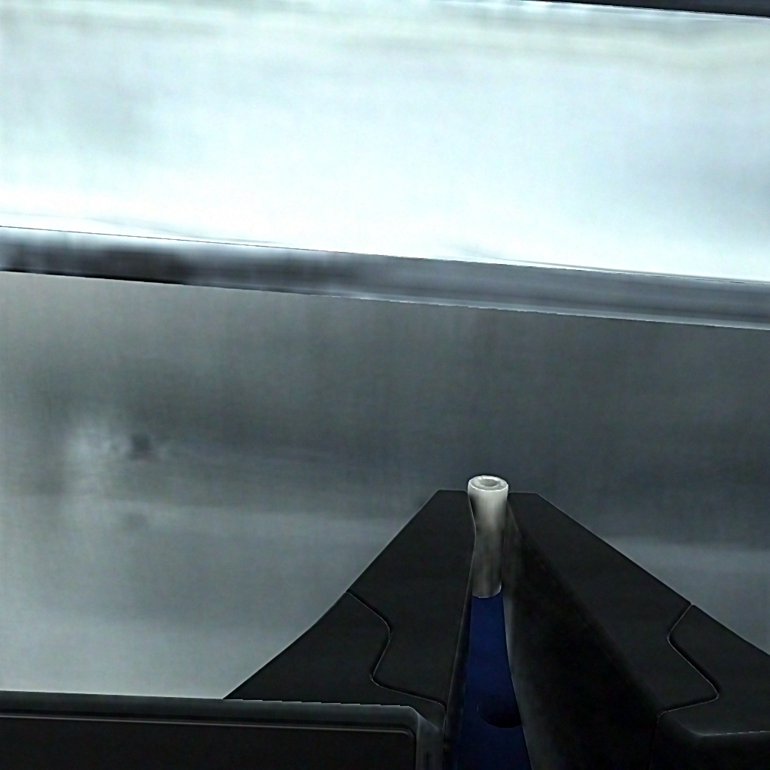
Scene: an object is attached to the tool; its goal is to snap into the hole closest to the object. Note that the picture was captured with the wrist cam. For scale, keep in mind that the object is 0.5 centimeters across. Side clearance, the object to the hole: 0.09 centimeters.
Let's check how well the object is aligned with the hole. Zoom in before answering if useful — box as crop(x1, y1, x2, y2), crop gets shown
crop(320, 350, 740, 770)
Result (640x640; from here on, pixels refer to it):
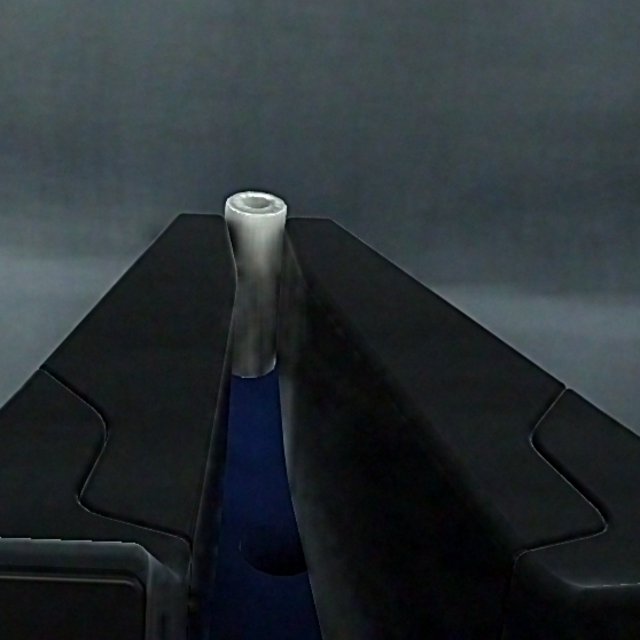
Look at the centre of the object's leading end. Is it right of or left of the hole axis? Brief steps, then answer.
Leading end at [246, 363], hole at [278, 549]
Gap along the axis ≈ 16.6 mm
Pushed straight in, it lands at [236, 526]
Its miss has a component of 43.2 px left
Scale that way ≈ 11.46 px/mm
Offset = 43.2 / 11.46 = 3.8 mm
So: Left
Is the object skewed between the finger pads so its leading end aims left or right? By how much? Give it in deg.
0 degrees
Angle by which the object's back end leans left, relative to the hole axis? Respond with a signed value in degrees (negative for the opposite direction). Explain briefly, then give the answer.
Leading end at [246, 363]
10 mm back along its center line: [252, 257]
If it were straight, that would be at [252, 257]
The difference has a component of 0.5 px right
At about 12.12 px/mm, that's 0.5 / 12.12 = 0.0 mm
Its back end leans asin(0.0 / 10) = 0° that way
So: 0
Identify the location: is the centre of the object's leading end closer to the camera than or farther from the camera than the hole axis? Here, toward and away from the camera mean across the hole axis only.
Farther
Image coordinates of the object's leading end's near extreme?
[244, 378]
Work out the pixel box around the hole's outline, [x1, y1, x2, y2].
[238, 524, 317, 575]
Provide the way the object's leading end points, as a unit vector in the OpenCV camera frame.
[-0.02, 0.95, 0.31]
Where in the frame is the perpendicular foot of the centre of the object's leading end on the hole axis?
[289, 382]
